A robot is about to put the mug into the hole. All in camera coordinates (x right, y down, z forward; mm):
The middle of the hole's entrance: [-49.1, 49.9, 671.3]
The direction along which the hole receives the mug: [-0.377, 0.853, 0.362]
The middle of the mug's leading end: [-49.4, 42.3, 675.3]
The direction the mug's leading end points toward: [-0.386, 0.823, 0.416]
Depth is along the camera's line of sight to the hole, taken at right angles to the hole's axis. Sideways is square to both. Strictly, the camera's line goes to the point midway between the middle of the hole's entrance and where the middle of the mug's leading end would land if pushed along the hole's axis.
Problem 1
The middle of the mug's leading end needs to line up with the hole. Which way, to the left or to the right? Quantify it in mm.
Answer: Right, 3.1 mm
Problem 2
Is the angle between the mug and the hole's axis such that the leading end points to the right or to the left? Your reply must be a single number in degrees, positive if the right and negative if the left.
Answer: -1
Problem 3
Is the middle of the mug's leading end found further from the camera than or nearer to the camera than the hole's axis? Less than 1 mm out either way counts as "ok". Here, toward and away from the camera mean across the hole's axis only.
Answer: Further
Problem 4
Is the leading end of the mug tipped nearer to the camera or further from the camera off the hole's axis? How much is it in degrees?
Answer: Further, 3 degrees
